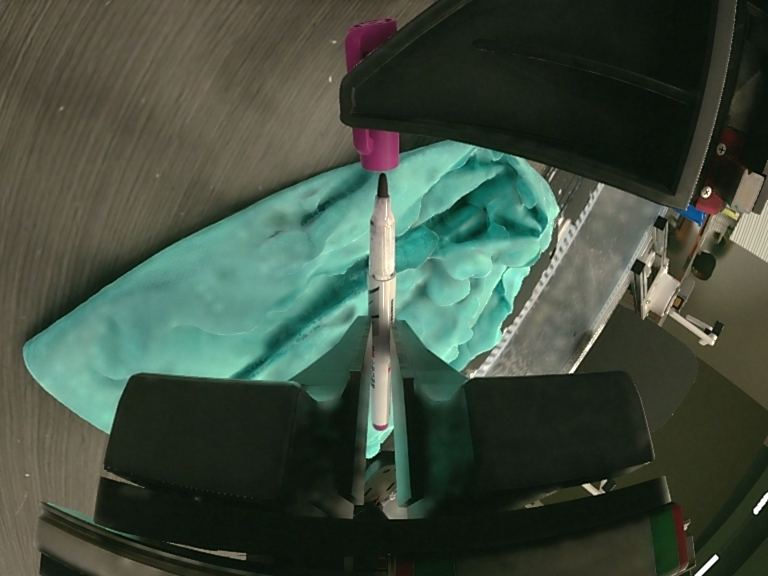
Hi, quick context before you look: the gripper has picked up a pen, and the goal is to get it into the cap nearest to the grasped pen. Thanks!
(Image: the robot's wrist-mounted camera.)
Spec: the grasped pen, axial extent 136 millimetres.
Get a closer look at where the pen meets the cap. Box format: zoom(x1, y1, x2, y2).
zoom(290, 100, 430, 240)
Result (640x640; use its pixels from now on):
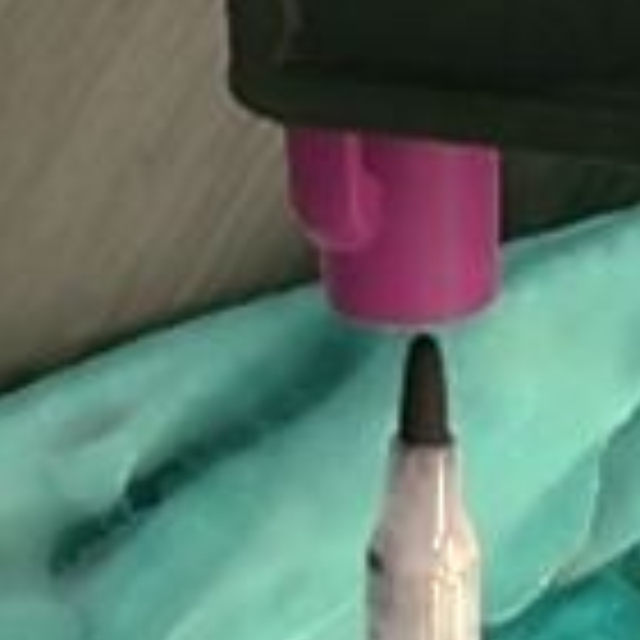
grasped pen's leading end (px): (424, 333)
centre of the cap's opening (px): (412, 298)
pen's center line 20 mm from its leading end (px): (421, 600)
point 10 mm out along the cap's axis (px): (419, 442)
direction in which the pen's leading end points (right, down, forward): [0.01, -0.79, -0.62]
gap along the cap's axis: 3 mm
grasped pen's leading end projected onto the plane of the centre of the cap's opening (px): (422, 283)
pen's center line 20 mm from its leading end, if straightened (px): (437, 599)
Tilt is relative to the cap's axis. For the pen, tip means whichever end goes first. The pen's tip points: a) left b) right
b
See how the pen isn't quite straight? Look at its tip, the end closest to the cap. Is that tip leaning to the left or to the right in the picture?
Right
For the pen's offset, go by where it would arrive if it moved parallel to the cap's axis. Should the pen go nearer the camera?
Yes
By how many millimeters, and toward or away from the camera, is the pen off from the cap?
3 mm away from the camera.
